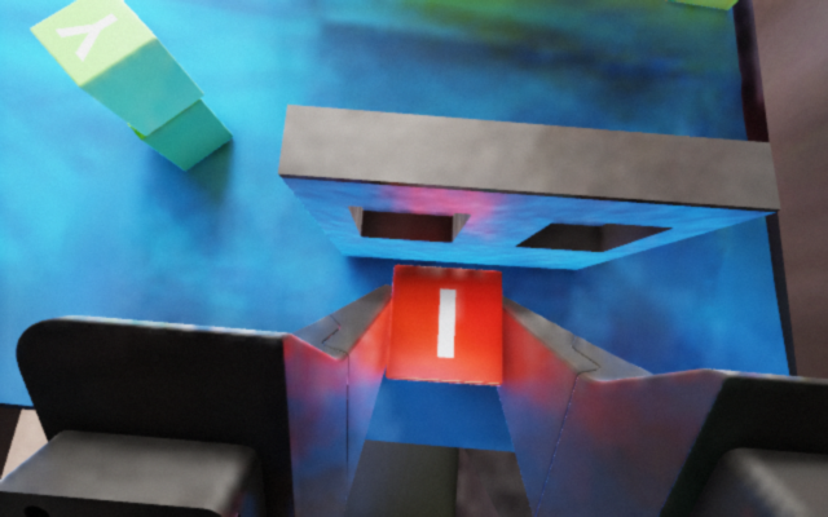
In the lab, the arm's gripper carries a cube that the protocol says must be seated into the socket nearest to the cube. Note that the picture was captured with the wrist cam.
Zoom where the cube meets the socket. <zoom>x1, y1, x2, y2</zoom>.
<zoom>280, 150, 610, 480</zoom>
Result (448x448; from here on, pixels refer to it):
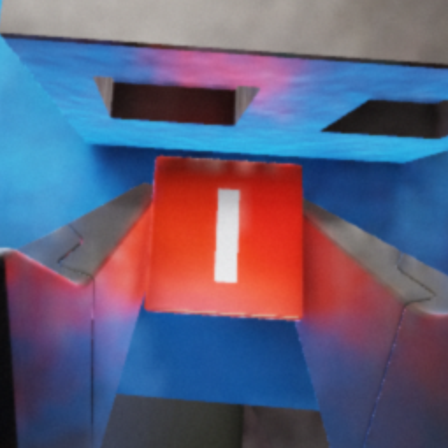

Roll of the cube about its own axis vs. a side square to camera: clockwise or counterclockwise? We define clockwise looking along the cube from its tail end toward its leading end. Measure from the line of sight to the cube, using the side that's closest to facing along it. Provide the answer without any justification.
clockwise

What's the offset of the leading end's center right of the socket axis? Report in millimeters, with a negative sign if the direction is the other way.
+11.9

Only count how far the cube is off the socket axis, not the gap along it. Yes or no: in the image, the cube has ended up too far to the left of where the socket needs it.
No

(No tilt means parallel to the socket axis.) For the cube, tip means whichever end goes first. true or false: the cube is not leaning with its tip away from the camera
false

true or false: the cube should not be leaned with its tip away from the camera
true

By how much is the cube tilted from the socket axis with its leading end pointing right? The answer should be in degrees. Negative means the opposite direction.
0
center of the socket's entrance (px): (174, 105)
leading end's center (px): (222, 172)
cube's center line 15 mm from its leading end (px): (219, 237)
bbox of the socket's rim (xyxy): [92, 75, 261, 126]
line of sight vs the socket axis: 74 deg
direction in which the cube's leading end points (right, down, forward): [0.06, -0.97, 0.23]
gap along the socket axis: 15.5 mm
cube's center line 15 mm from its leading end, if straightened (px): (219, 237)
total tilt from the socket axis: 2 deg
